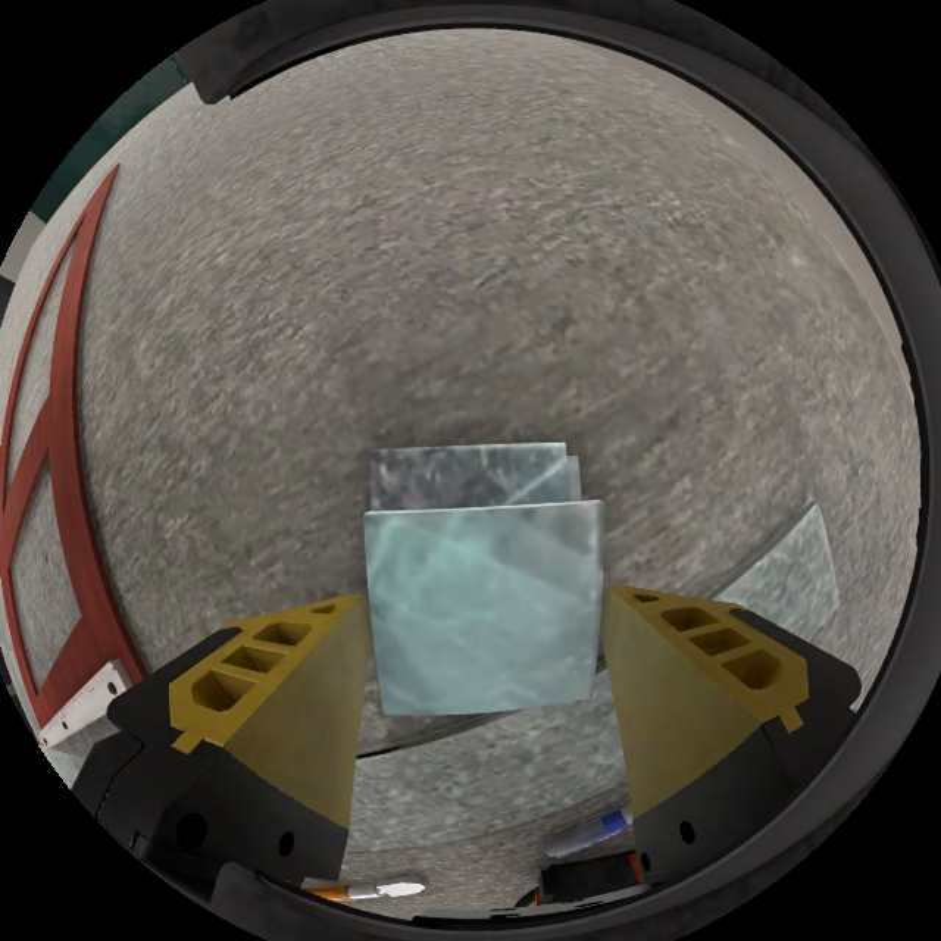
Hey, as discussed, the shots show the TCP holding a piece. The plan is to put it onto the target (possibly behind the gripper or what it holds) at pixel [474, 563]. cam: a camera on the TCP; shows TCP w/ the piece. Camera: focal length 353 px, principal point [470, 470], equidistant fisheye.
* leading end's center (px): [485, 618]
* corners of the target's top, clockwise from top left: [369, 448], [573, 440], [577, 666], [380, 669]
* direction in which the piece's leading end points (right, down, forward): [0.02, 0.00, 1.00]
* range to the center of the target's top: 11.0 cm
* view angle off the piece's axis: 24°
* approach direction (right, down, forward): [0.05, 0.11, 0.99]

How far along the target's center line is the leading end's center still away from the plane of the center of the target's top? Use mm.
Hard to tell from nearly end-on: probably 3 to 15 mm. A side view would help.
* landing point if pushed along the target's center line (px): [485, 610]
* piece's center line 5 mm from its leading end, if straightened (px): [485, 623]

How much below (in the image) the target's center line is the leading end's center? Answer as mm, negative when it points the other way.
15

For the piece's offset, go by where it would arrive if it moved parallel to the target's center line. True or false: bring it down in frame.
False

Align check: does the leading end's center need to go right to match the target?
no

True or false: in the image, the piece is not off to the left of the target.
True

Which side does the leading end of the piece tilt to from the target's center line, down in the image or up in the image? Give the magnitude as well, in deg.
up, 7°

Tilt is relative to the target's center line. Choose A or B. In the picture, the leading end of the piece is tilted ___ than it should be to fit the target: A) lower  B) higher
B
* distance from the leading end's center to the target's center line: 15 mm
